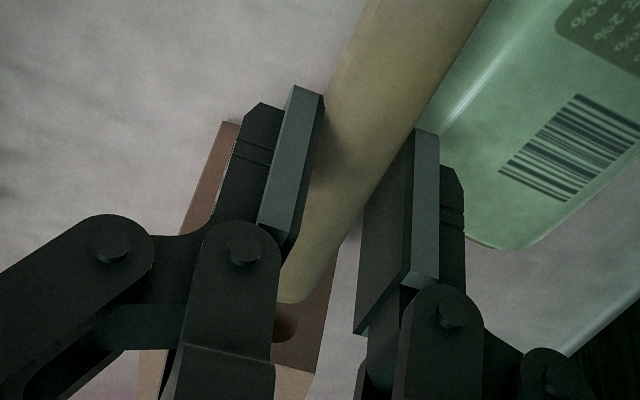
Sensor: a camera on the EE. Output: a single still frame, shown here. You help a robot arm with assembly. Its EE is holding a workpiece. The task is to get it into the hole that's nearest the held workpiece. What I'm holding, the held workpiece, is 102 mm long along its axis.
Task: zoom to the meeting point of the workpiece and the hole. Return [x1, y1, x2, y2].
[120, 70, 450, 400]
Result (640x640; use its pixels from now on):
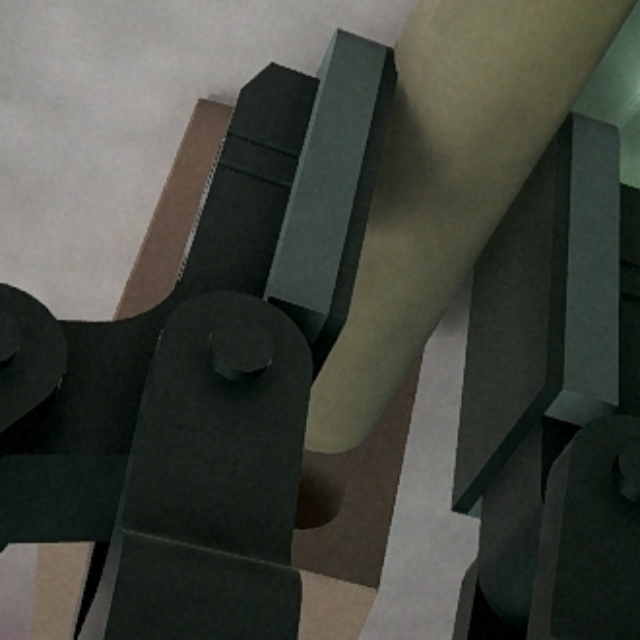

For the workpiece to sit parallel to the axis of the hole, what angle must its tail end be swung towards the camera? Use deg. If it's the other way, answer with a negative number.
0
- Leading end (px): (304,406)
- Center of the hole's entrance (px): (279,480)
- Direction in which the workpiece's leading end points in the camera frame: [-0.32, 0.60, 0.73]
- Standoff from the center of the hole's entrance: 18.4 mm
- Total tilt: 7°
